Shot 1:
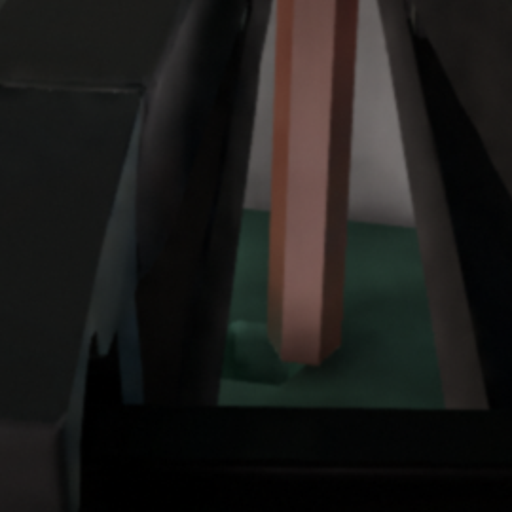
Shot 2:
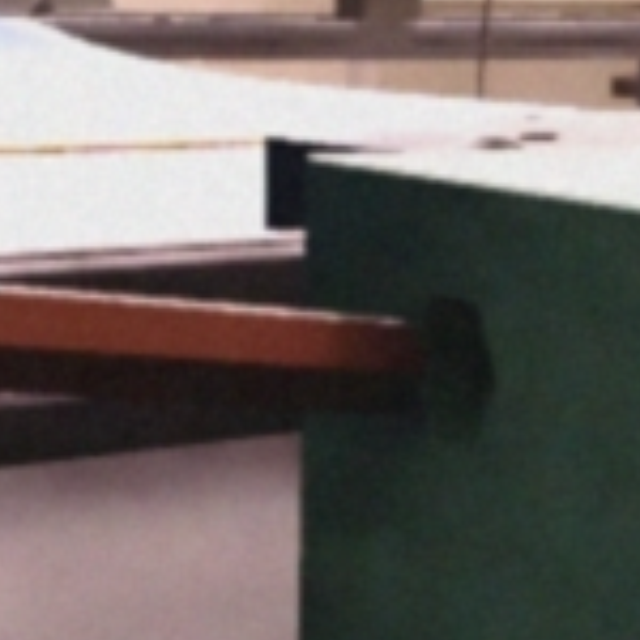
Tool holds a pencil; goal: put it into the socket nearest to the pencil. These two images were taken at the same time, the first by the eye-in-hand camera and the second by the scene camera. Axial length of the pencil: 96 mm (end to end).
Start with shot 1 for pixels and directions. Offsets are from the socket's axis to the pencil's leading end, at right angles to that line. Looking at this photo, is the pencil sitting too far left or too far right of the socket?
It's sitting too far right.
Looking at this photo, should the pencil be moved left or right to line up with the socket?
It should be moved left.
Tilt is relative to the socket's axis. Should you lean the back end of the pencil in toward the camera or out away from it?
away
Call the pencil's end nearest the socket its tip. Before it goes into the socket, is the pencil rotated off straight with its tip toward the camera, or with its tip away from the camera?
It's rotated with its tip away from the camera.
